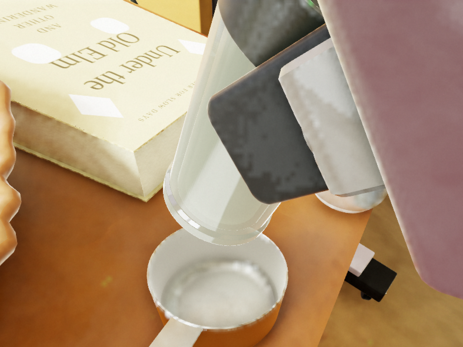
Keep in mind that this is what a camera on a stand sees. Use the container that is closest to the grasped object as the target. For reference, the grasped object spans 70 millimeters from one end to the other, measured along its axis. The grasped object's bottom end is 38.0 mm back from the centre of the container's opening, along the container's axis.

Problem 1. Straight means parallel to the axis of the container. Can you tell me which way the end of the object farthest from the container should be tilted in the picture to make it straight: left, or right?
Left
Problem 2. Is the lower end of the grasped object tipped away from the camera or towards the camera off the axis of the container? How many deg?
12 degrees away
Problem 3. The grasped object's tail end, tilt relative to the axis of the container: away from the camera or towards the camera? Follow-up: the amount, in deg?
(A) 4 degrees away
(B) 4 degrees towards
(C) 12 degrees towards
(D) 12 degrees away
C
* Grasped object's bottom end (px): [220, 200]
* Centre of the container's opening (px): [221, 269]
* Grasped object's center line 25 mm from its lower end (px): [246, 149]
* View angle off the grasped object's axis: 38 degrees
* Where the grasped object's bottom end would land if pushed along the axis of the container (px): [221, 269]
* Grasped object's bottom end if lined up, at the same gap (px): [220, 200]
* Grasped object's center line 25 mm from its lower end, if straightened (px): [218, 129]
